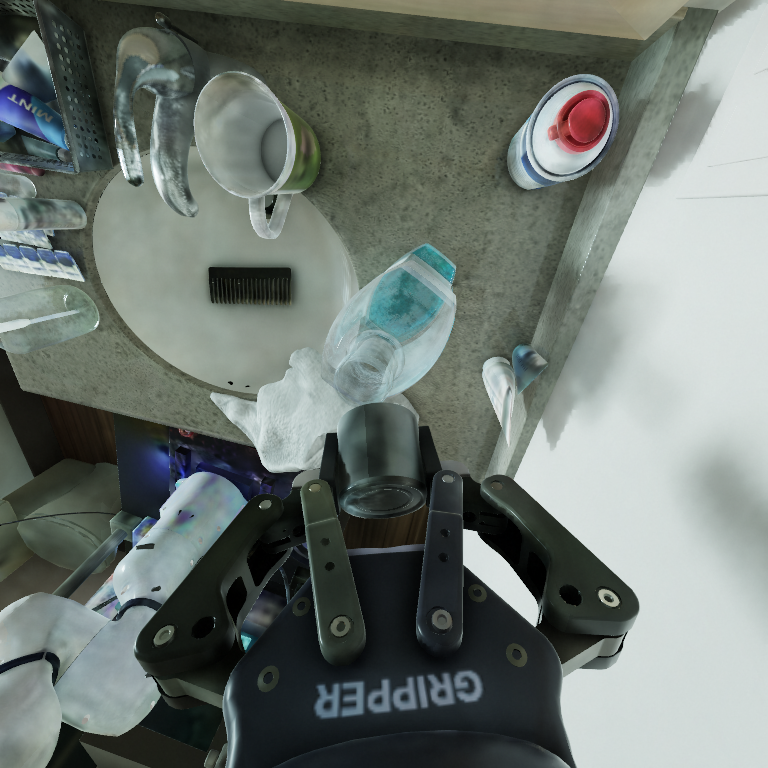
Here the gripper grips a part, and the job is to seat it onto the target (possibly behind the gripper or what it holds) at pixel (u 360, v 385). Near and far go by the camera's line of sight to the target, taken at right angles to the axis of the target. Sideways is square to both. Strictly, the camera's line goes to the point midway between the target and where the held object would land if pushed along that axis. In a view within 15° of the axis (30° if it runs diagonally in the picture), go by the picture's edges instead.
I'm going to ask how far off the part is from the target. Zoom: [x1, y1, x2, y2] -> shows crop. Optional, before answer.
[270, 360, 500, 590]
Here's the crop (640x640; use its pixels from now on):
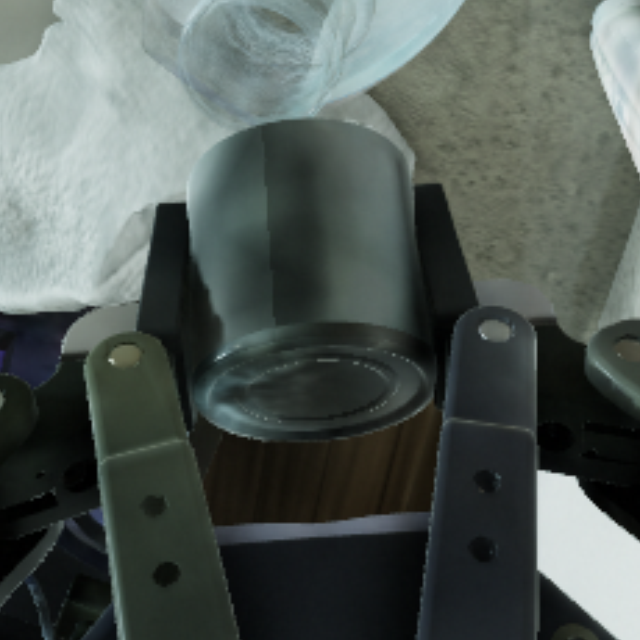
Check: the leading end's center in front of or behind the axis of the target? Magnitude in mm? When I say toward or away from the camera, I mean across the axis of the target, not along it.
Behind, 1.1 mm
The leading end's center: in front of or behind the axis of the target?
Behind
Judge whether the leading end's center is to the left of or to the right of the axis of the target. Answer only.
Right
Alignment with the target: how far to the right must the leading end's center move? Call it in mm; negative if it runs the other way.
-18.6
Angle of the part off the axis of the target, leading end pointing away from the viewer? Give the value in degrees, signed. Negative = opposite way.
-15
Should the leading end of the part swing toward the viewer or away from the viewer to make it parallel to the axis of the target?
Away
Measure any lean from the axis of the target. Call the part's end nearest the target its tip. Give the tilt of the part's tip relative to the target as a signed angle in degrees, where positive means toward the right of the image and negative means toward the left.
-21°
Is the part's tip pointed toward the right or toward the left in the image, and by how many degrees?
Toward the left, 21°
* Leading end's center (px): (299, 185)
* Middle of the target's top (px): (252, 70)
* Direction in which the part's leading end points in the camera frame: [-0.08, -0.74, 0.67]
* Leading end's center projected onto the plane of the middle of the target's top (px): (327, 109)
